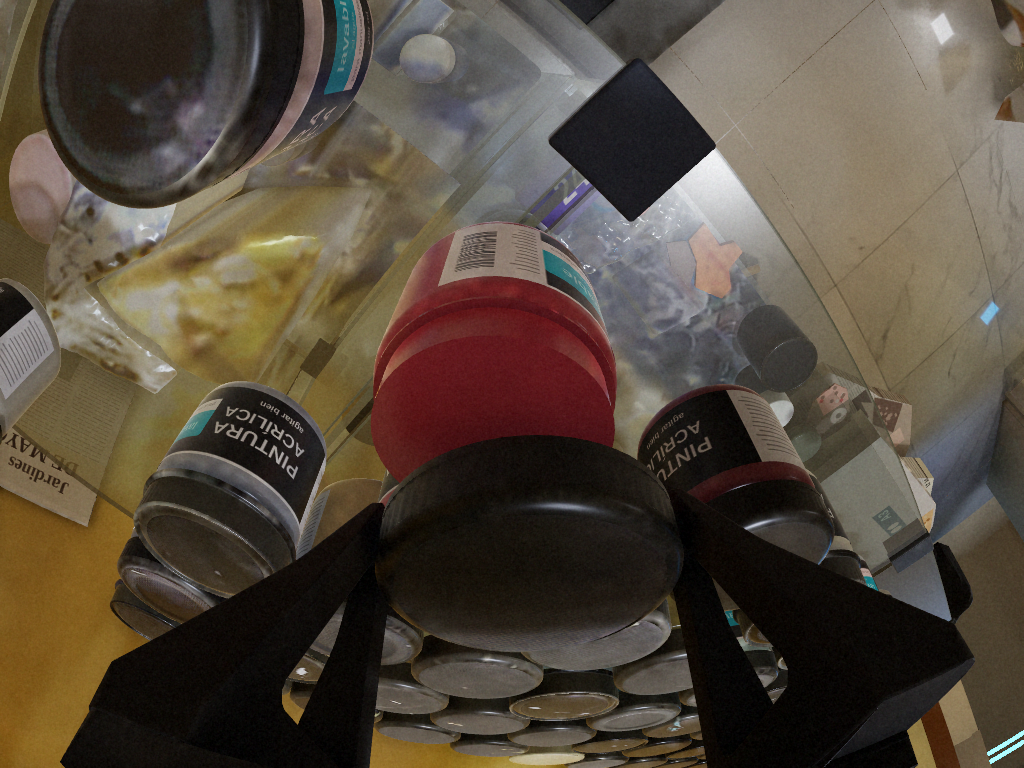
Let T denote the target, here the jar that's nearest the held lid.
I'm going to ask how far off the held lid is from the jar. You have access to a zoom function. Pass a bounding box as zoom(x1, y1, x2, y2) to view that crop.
zoom(200, 258, 710, 768)
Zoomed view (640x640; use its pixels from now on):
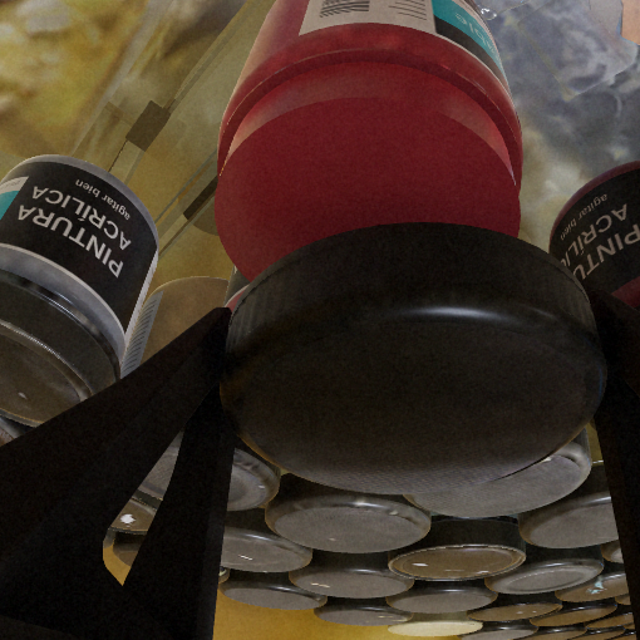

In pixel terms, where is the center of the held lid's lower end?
[412, 357]

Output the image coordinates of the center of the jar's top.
[366, 230]

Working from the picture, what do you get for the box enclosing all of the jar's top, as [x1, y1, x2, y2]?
[213, 97, 521, 325]

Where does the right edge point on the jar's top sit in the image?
[520, 231]

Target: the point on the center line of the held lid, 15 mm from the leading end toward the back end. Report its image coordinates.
[415, 425]

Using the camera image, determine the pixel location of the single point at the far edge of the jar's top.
[368, 326]

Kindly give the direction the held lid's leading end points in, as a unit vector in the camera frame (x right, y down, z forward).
[-0.02, -0.59, 0.81]

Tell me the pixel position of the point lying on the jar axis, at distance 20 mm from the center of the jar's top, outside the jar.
[362, 308]

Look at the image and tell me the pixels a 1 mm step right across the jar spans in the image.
5.1

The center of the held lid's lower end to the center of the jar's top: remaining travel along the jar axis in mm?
21.0 mm

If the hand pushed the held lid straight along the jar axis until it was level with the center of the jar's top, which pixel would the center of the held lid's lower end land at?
[410, 276]

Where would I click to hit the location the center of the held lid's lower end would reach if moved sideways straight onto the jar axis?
[362, 313]

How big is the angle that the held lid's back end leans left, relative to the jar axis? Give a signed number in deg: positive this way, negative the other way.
-1

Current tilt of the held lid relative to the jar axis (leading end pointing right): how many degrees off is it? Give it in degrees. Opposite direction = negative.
-1

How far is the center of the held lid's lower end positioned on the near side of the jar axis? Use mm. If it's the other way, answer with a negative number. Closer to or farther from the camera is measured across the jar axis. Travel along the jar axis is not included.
-13.3

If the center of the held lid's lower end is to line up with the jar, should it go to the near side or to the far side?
Near side
